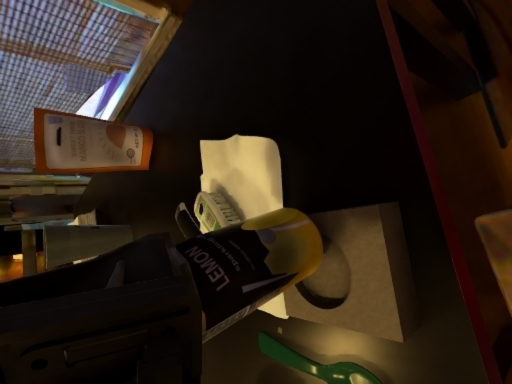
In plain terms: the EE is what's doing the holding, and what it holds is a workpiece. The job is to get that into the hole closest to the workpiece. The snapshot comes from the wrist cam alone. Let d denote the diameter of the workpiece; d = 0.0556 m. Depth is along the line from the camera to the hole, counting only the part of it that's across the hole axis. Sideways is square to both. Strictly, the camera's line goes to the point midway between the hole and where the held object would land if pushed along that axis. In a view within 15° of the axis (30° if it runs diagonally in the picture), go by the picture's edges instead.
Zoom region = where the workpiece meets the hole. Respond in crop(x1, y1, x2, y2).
crop(100, 94, 390, 384)
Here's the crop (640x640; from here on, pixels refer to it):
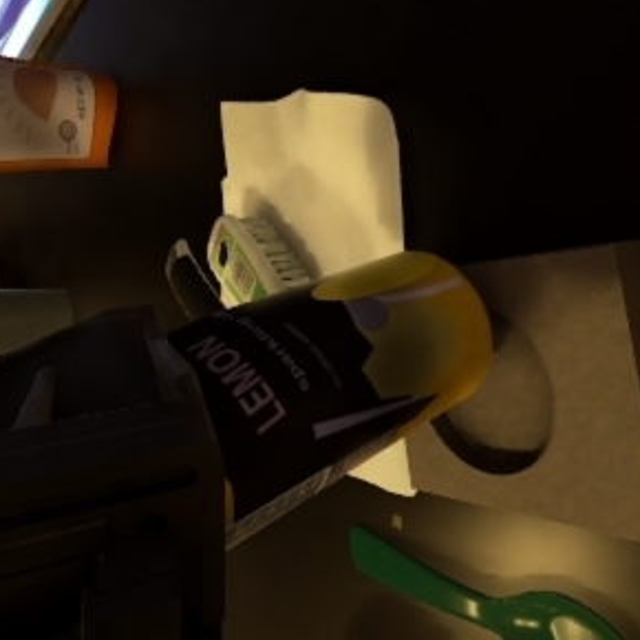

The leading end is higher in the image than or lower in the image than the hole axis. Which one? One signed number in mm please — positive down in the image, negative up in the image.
-27

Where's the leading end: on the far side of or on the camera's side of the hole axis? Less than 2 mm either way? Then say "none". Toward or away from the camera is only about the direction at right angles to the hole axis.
far side

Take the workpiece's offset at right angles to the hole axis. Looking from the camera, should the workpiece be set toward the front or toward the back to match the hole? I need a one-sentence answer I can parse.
It should be set toward the front.

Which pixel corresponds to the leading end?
(438, 319)

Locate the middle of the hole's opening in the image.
(479, 388)

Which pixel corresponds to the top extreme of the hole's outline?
(453, 307)

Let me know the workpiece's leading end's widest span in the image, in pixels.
129 px

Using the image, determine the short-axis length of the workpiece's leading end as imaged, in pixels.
93 px

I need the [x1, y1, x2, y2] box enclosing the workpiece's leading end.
[391, 258, 493, 380]

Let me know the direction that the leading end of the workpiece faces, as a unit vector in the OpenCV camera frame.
[0.72, -0.18, 0.67]

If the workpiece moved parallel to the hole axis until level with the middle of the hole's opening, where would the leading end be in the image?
(446, 317)
